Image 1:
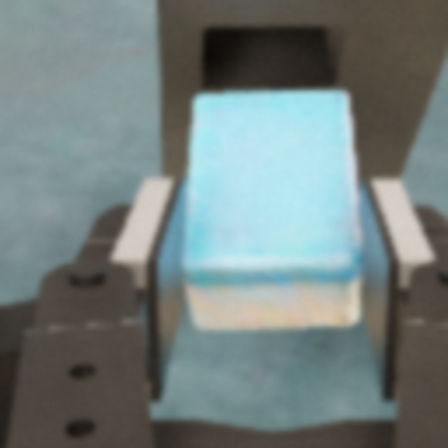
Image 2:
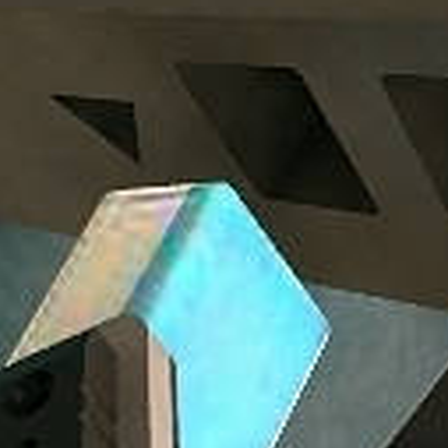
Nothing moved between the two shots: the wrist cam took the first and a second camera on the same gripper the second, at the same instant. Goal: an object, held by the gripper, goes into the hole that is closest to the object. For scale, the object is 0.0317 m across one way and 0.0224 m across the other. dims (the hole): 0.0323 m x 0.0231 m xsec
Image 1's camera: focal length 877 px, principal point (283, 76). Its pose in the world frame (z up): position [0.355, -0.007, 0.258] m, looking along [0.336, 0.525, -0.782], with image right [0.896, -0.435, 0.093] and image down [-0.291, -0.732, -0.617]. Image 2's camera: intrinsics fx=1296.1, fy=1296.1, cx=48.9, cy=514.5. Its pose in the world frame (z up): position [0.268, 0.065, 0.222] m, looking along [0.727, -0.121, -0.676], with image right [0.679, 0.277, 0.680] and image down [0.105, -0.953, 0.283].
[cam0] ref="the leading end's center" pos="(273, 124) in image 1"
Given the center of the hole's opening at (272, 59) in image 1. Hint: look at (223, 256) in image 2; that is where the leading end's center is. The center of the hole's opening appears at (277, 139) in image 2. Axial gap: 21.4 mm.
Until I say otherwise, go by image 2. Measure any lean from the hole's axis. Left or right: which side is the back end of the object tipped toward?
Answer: Right

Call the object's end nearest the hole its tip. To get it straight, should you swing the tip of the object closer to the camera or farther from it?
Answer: closer

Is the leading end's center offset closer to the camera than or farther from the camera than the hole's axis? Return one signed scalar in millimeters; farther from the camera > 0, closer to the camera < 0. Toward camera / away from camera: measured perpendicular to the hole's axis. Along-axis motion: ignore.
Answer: -4

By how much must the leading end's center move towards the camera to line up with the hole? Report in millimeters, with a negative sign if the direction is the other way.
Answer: -4

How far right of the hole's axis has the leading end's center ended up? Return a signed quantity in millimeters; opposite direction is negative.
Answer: 2

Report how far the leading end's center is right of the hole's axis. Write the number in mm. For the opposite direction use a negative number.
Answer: 2

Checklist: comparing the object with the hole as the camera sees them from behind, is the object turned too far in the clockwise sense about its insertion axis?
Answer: No

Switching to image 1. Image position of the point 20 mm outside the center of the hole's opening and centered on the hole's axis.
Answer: (279, 129)

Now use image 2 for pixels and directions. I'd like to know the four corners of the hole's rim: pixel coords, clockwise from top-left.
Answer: (167, 59), (297, 67), (383, 216), (261, 198)

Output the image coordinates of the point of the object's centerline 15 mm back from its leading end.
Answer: (176, 342)

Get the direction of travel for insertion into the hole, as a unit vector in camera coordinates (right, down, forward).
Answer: [0.50, -0.85, 0.15]

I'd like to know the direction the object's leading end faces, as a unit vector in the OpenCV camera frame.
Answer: [0.46, -0.84, 0.28]

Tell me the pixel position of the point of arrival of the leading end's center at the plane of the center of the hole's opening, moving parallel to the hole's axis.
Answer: (294, 133)

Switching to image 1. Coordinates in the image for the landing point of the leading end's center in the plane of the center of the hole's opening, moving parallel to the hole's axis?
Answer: (265, 47)
